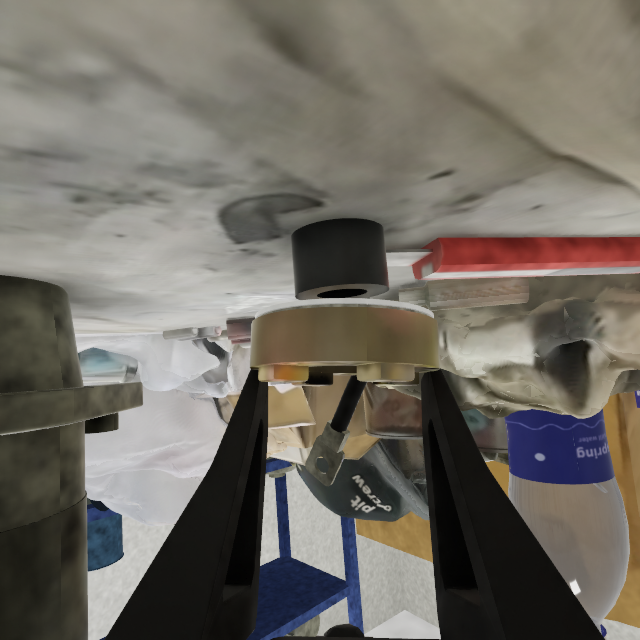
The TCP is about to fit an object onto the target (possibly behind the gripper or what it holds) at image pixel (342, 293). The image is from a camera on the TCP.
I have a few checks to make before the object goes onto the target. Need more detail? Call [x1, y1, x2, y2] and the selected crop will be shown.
[200, 210, 560, 570]
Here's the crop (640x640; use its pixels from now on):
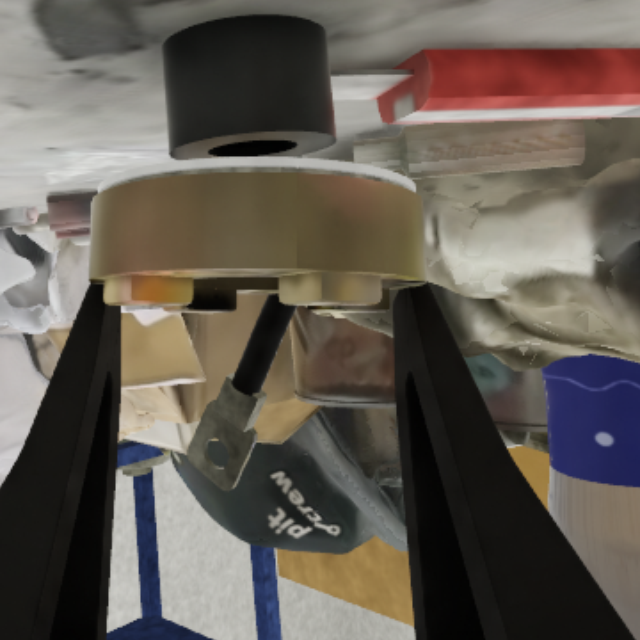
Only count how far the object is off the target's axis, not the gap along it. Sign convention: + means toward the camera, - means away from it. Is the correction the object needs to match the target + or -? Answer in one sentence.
The correction is +.
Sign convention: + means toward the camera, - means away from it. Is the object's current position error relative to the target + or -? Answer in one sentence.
The error is -.
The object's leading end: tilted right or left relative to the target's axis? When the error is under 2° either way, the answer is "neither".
right
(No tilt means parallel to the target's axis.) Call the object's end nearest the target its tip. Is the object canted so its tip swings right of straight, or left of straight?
Right
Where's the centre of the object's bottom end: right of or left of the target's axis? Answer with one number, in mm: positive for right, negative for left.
-0.2
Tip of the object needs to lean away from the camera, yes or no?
No
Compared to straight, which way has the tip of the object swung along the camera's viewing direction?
Away from the camera
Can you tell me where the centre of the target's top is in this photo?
(252,149)
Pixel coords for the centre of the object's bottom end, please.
(255,194)
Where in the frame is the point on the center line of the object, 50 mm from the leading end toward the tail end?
(255,511)
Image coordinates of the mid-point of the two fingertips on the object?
(256,289)
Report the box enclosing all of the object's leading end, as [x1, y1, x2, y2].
[98, 156, 415, 219]
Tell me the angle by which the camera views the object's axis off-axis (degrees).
79°
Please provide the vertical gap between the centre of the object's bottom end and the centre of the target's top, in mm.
6.0 mm
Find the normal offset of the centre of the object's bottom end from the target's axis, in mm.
9.7 mm
